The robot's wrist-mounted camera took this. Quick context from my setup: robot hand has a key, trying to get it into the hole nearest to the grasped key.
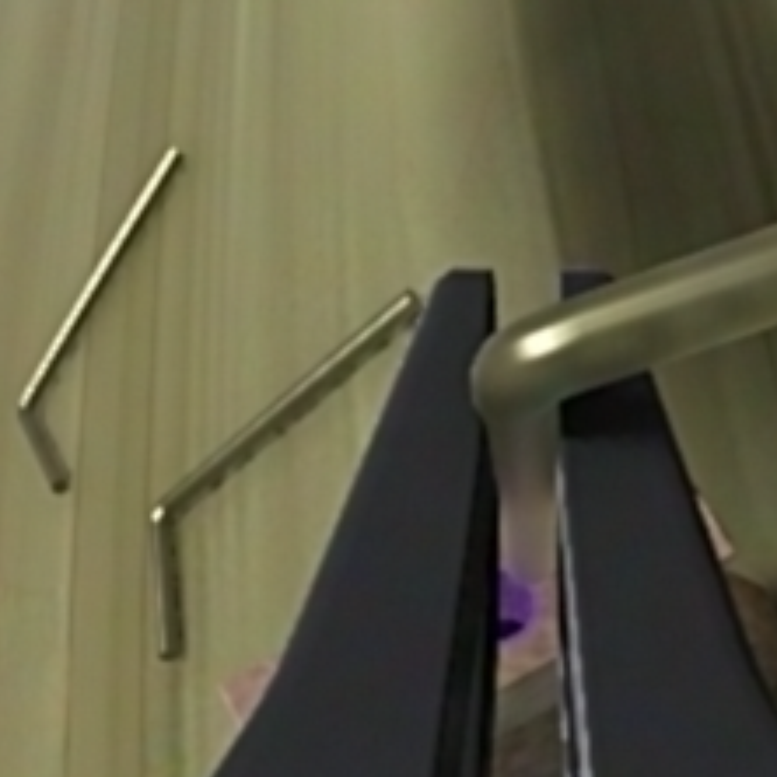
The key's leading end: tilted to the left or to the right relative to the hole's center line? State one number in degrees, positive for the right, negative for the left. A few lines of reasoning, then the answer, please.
Leading end at [532, 562]
50 mm back along its center line: [529, 451]
If it were straight, that would be at [519, 402]
The difference has a component of 9.8 px to the right
At about 16.13 px/mm, that's 9.8 / 16.13 = 0.6 mm
Its rear end leans asin(0.6 / 50) = 1° that way, so its leading end points to the left
So: -1
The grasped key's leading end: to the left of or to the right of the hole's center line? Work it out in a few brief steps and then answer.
Leading end at [532, 562], hole at [495, 605]
Gap along the axis ≈ 4.1 mm
Pushed straight in, it lands at [532, 570]
Its miss has a component of 37.5 px to the right
Scale that way ≈ 10.32 px/mm
Offset = 37.5 / 10.32 = 3.6 mm
So: Right
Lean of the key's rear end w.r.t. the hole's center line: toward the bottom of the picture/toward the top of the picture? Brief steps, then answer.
Leading end at [532, 562]
50 mm back along its center line: [529, 451]
If it were straight, that would be at [519, 402]
The difference has a component of 49.0 px toward the bottom of the picture
At about 15.45 px/mm, that's 49.0 / 15.45 = 3.2 mm
Its rear end leans asin(3.2 / 50) = 4° that way, so its leading end points toward the top of the picture
So: Down
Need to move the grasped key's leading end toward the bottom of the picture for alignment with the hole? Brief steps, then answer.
Leading end at [532, 562], hole at [495, 605]
Gap along the axis ≈ 4.1 mm
Pushed straight in, it lands at [532, 570]
Its miss has a component of 35.1 px toward the top of the picture
Scale that way ≈ 10.11 px/mm
Offset = 35.1 / 10.11 = 3.5 mm
So: Yes
